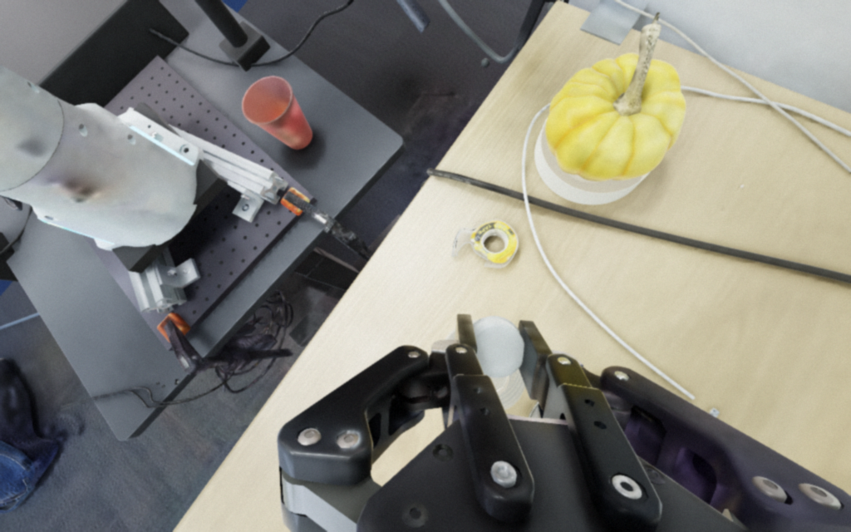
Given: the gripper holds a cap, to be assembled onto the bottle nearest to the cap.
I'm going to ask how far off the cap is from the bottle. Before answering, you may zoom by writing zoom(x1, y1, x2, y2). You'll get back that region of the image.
zoom(370, 280, 560, 470)
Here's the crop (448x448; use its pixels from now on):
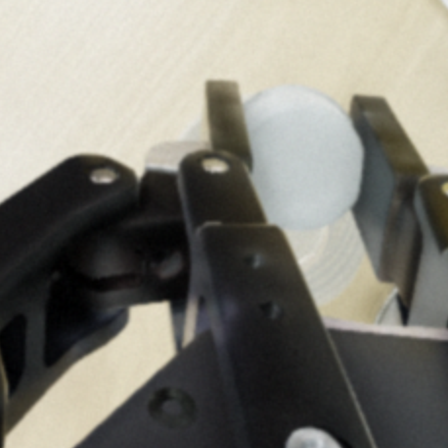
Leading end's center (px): (291, 150)
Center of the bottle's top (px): (272, 218)
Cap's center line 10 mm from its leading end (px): (298, 164)
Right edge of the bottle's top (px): (326, 219)
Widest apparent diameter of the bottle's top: 109 px
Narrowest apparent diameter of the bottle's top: 102 px
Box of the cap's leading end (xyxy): [224, 84, 358, 215]
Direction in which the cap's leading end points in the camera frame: [0.06, -0.05, 1.00]
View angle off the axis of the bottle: 8°
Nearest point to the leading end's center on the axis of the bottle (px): (277, 232)
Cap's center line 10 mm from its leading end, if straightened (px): (294, 152)
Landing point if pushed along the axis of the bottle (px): (284, 146)

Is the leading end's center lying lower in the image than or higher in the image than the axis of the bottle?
Higher

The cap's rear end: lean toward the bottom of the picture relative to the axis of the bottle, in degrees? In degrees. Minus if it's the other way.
+14

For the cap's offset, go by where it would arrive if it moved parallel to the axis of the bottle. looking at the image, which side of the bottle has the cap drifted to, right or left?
right
